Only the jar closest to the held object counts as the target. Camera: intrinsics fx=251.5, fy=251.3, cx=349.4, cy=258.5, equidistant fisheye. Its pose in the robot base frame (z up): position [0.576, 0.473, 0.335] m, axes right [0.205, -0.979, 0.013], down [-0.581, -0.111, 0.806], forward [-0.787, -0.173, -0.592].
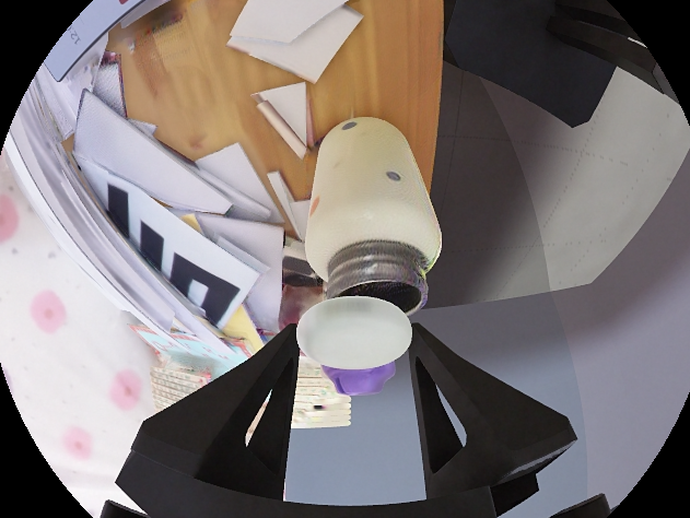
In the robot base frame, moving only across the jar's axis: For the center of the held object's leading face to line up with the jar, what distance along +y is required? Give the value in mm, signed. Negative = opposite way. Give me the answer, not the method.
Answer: -11.7
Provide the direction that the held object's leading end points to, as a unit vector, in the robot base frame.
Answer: [-0.16, -0.05, -0.99]
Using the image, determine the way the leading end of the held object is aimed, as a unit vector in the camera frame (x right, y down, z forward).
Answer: [0.00, -0.70, 0.72]
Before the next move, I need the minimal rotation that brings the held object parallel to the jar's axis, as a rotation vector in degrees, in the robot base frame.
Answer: [3, -9, 0]
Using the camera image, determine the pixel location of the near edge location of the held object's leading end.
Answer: (350, 293)
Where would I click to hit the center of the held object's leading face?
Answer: (354, 323)
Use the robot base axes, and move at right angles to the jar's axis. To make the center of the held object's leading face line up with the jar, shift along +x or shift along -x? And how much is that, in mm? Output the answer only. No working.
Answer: +x, 2.2 mm
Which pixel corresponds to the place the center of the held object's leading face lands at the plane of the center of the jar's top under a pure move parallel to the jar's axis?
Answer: (353, 304)
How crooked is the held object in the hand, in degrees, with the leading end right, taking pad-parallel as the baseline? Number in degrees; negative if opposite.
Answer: 0
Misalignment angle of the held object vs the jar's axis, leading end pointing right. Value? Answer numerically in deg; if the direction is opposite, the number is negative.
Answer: 0
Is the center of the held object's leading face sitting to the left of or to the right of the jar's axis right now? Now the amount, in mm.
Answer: left, 11.8 mm
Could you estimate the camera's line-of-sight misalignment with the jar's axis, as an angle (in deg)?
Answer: 64°
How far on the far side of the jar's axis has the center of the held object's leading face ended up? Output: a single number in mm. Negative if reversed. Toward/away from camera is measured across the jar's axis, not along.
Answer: -1.2
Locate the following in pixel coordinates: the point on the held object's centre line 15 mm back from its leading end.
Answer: (354, 353)
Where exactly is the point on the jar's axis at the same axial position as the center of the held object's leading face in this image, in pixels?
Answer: (380, 323)
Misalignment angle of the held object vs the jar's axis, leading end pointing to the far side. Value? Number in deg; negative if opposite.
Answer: 10
